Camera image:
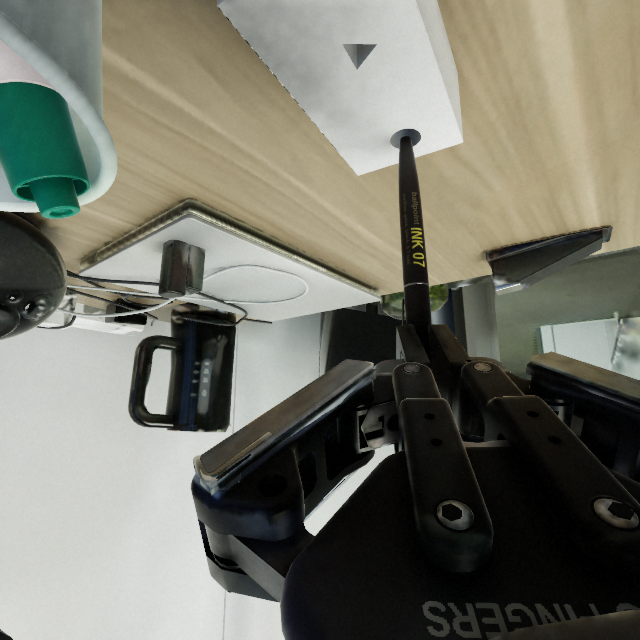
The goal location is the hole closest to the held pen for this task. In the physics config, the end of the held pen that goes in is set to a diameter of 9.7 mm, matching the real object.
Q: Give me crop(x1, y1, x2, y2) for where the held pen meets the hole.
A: crop(350, 100, 460, 210)
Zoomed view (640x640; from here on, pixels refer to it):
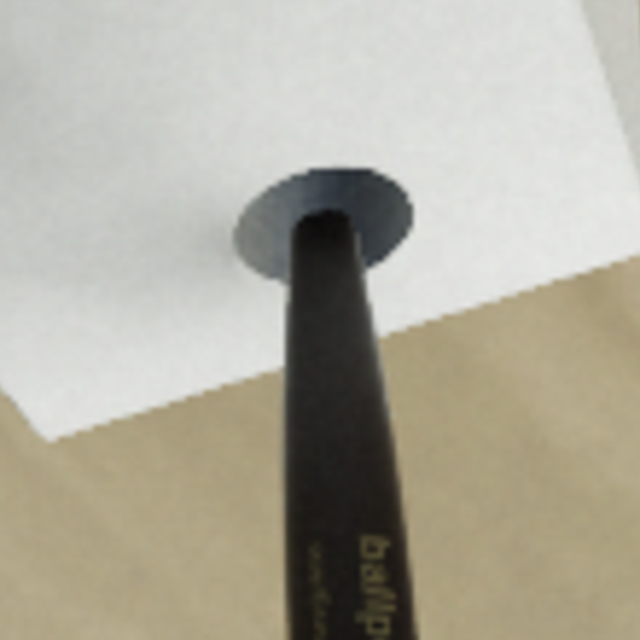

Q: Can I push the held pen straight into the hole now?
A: Yes. It's lined up and straight, so push it straight in.
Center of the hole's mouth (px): (323, 227)
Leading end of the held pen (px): (322, 232)
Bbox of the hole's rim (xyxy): [234, 166, 413, 284]
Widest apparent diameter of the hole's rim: 183 px
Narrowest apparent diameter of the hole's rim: 114 px
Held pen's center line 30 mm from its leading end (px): (346, 560)
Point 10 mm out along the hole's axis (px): (328, 335)
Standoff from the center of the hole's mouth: 0.3 mm
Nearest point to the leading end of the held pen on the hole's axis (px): (323, 231)
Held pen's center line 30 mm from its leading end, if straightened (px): (338, 562)
